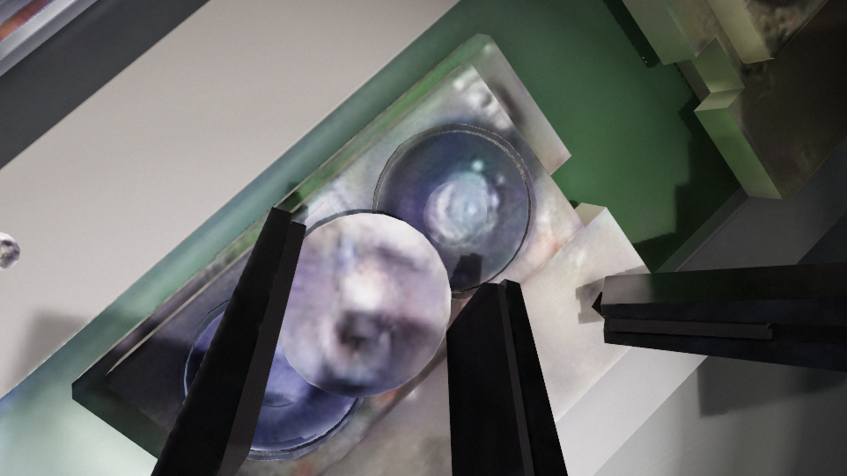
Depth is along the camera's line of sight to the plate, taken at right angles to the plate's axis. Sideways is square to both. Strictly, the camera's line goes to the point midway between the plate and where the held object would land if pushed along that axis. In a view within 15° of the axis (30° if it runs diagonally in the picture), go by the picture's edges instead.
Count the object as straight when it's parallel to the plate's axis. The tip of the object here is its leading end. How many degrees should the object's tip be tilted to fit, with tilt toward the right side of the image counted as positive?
11°

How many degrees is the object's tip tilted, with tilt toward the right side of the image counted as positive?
-11°

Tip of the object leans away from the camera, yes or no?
Yes

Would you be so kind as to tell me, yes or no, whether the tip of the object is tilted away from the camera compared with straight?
Yes

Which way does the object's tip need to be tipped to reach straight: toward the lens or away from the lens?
Toward the lens, by 9°.

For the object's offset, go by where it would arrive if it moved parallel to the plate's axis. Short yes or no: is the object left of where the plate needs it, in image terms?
Yes

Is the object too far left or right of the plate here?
left

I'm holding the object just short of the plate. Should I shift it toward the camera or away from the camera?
I should shift it away from the camera.
